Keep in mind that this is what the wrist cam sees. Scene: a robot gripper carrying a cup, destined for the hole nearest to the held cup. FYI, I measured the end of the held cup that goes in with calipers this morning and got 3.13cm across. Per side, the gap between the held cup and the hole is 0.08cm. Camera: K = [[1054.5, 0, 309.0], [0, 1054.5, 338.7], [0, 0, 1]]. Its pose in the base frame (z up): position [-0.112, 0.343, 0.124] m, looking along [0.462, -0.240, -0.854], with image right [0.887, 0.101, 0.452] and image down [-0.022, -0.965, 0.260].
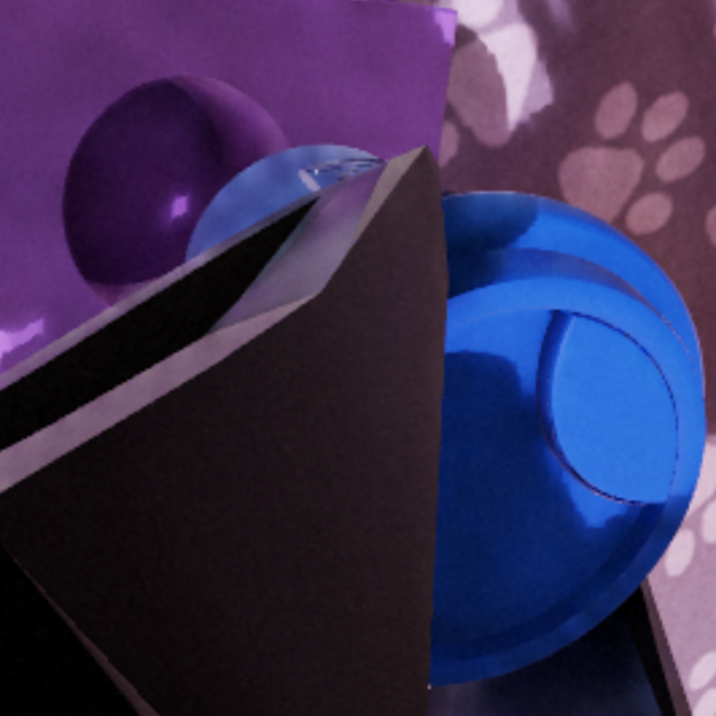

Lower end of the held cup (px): (308, 269)
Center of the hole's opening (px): (188, 205)
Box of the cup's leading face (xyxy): [180, 140, 428, 384]
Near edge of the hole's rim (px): (72, 154)
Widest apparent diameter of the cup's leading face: 260 px
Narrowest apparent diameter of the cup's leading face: 231 px
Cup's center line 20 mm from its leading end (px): (374, 348)
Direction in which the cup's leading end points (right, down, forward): [-0.29, -0.41, 0.87]
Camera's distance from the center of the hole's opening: 13.9 cm
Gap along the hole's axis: 32.5 mm
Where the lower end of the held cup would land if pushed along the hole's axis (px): (196, 218)
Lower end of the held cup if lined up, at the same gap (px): (299, 253)
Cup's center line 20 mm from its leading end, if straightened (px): (410, 315)

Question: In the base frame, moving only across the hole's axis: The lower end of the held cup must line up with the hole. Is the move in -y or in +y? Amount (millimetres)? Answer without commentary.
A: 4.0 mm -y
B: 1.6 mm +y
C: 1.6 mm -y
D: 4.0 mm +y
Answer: B

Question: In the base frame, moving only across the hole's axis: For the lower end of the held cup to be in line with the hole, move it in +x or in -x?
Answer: -x

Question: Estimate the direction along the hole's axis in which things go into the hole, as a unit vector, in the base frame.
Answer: [0.00, 0.00, -1.00]

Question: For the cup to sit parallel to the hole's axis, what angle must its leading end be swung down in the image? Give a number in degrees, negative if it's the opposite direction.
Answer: 11

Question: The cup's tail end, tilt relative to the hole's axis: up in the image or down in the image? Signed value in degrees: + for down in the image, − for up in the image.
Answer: 11

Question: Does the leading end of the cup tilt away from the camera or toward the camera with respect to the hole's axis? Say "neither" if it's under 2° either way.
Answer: Away

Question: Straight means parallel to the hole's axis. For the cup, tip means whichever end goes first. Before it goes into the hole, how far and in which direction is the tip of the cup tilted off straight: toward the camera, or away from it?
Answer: 5° away from the camera

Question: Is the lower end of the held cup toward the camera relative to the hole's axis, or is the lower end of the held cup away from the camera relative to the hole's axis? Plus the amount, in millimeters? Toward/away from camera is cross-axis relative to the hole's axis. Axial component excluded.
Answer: Away, 1.7 mm

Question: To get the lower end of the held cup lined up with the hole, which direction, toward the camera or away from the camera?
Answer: Toward

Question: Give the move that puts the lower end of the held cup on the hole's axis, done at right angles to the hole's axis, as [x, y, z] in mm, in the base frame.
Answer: [-1.2, 1.6, 0.0]

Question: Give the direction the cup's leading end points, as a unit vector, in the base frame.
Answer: [0.15, 0.15, -0.98]
